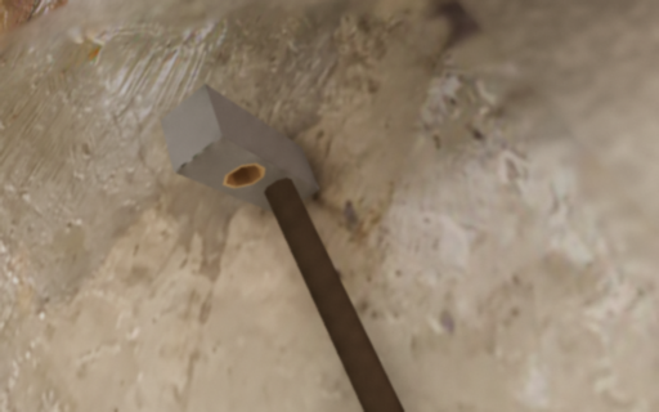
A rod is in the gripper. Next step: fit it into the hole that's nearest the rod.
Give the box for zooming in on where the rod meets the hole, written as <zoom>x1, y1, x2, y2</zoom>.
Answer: <zoom>150, 110, 330, 290</zoom>
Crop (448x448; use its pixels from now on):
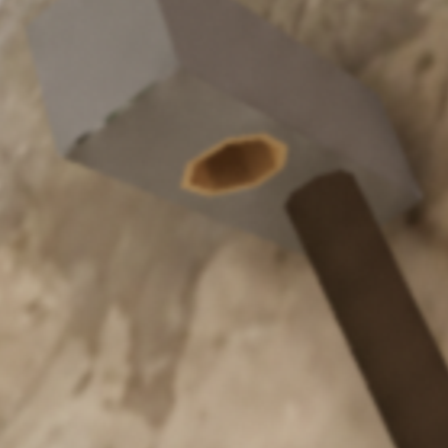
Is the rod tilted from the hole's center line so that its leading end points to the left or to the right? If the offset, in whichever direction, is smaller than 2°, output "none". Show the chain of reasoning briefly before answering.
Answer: Leading end at (318, 189)
30 mm back along its center line: (399, 358)
If it were straight, that would be at (381, 356)
The difference has a component of 17.0 px to the right
At about 6.88 px/mm, that's 17.0 / 6.88 = 2.5 mm
Its rear end leans asin(2.5 / 30) = 5° that way, so its leading end points to the left
Answer: left
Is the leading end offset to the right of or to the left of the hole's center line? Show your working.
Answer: Leading end at (318, 189), hole at (234, 166)
Gap along the axis ≈ 13.0 mm
Pushed straight in, it lands at (294, 125)
Its miss has a component of 70.4 px to the right
Scale that way ≈ 6.23 px/mm
Offset = 70.4 / 6.23 = 11.3 mm
Answer: right
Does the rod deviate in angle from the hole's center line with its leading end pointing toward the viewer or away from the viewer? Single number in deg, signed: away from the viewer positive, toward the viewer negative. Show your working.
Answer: Leading end at (318, 189)
30 mm back along its center line: (399, 358)
If it were straight, that would be at (381, 356)
The difference has a component of 11.1 px away from the viewer
At about 2.64 px/mm, that's 11.1 / 2.64 = 4.2 mm
Its rear end leans asin(4.2 / 30) = 8° that way, so its leading end points toward the viewer
Answer: -8
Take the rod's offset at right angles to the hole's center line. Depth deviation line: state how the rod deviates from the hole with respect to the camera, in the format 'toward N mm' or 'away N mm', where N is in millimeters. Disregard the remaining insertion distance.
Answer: toward 5.9 mm
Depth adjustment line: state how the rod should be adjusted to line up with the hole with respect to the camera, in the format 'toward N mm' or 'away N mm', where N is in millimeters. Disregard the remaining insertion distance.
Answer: away 5.9 mm
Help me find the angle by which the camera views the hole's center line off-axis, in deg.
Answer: 57°
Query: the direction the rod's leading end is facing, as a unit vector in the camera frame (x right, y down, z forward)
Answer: [-0.43, -0.85, 0.31]
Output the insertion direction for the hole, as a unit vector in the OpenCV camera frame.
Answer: [-0.35, -0.82, 0.45]
